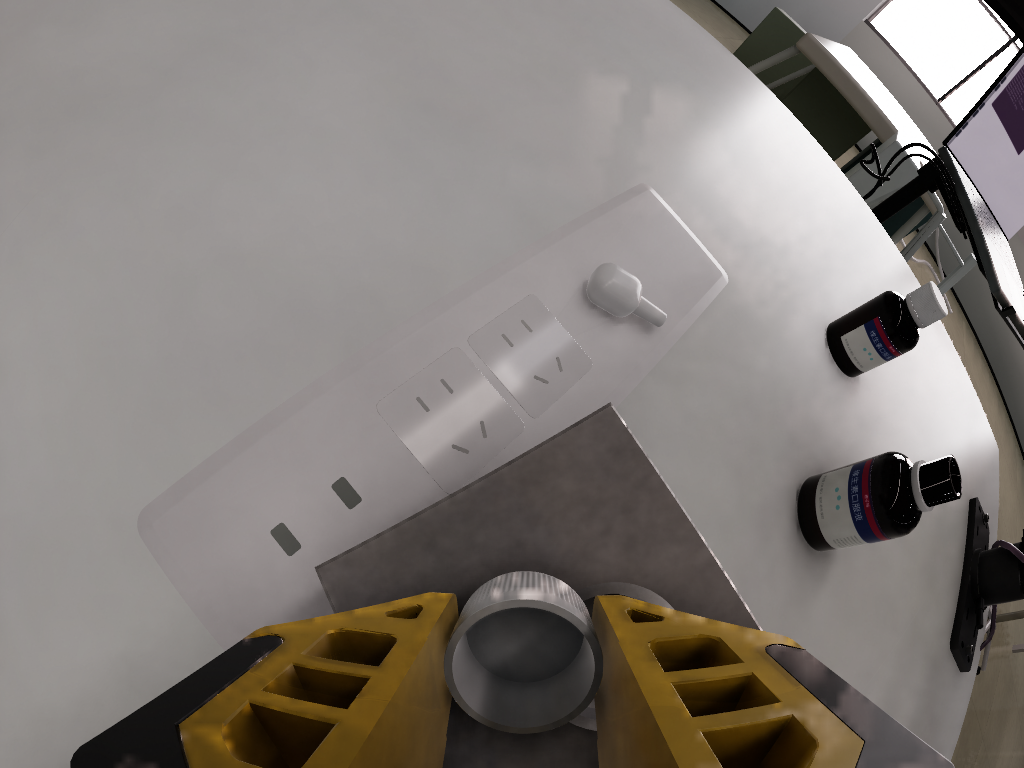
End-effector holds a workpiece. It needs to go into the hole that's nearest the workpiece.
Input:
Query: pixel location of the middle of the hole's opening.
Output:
[612, 658]
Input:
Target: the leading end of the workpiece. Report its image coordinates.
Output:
[525, 629]
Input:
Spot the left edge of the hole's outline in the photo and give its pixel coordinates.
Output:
[544, 660]
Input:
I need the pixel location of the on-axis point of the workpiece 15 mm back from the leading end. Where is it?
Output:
[523, 659]
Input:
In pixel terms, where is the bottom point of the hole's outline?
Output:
[612, 720]
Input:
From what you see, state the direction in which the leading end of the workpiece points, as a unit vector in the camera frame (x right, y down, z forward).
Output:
[0.04, 0.12, 0.99]
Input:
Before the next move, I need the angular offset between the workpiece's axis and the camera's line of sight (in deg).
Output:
22°
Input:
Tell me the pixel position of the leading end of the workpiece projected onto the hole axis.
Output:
[615, 662]
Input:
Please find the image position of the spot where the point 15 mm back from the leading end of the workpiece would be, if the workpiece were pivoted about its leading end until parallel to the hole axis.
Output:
[518, 636]
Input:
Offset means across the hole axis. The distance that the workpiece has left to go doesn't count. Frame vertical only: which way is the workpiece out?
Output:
Toward the top
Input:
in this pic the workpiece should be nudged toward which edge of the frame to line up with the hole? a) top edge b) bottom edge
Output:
b
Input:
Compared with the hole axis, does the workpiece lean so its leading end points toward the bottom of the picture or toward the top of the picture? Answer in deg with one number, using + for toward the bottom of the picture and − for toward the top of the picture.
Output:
-18
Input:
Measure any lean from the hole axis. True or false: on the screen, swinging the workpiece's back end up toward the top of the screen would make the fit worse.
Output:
False
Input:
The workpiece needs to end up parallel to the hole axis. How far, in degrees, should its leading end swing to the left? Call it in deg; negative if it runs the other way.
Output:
-3
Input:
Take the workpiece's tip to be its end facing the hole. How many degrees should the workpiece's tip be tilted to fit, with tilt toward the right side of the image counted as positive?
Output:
3°
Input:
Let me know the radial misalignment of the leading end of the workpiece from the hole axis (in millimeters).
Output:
20 mm
